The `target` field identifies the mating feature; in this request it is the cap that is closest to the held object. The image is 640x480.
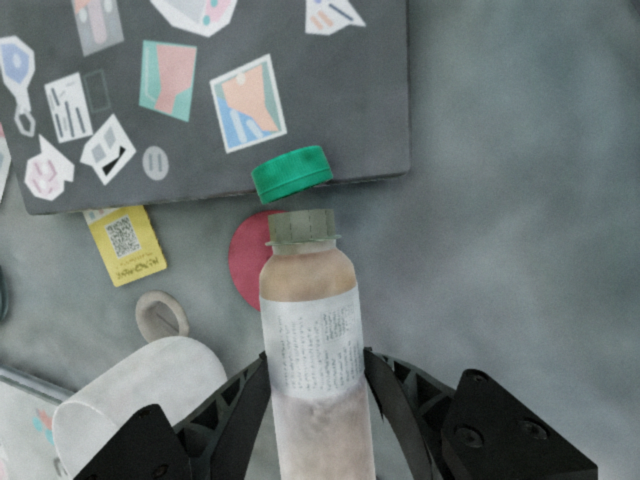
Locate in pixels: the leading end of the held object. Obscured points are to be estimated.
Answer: (301, 212)

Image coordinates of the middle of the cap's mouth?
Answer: (298, 191)

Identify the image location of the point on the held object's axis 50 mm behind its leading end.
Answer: (310, 303)

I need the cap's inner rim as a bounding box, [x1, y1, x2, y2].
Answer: [268, 180, 327, 203]

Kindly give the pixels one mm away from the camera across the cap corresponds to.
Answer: 0.0

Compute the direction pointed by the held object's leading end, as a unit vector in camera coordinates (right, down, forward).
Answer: [-0.10, -0.99, -0.07]

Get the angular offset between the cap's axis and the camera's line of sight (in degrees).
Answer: 89°

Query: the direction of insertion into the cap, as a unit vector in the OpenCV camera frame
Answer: [-0.35, -0.92, -0.20]

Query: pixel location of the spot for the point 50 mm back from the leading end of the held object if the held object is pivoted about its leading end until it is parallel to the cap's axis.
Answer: (332, 293)

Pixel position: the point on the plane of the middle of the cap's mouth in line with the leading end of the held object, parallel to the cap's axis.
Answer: (293, 193)

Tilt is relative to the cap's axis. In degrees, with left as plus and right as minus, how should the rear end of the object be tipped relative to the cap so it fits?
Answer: -15°

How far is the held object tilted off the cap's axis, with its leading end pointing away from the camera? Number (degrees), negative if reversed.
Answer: 7

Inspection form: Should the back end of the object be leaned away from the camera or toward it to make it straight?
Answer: The back end should be leaned 7° away from the camera.

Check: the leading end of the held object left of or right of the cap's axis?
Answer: Left

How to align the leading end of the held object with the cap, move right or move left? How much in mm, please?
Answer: Right, 2.7 mm

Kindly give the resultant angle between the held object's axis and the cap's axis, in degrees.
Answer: 17°
